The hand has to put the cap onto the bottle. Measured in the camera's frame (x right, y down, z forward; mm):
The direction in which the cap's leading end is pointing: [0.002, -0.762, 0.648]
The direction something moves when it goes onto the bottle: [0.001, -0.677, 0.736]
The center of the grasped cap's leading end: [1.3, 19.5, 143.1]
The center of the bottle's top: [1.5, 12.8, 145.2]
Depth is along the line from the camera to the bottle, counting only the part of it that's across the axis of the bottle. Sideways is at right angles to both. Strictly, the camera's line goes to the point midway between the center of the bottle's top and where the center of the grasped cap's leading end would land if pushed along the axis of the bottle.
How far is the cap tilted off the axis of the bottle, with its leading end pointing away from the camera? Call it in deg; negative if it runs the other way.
-7

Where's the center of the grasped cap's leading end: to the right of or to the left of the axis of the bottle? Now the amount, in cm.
0.03 cm left

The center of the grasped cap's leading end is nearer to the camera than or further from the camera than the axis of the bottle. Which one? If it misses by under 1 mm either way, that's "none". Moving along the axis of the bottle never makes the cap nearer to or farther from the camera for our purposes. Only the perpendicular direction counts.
Further
